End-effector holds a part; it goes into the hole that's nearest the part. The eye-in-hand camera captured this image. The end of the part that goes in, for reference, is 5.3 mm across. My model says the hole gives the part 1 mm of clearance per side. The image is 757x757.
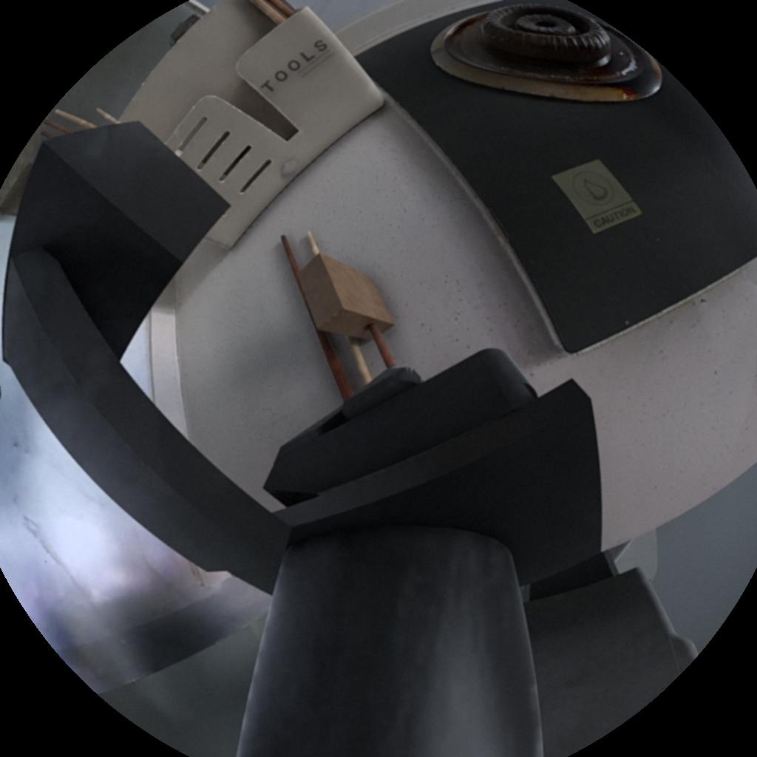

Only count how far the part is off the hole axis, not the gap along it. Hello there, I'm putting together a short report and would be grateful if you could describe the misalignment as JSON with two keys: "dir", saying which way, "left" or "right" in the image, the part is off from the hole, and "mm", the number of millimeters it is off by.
{"dir": "right", "mm": 2}
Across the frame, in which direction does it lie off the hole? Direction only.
right
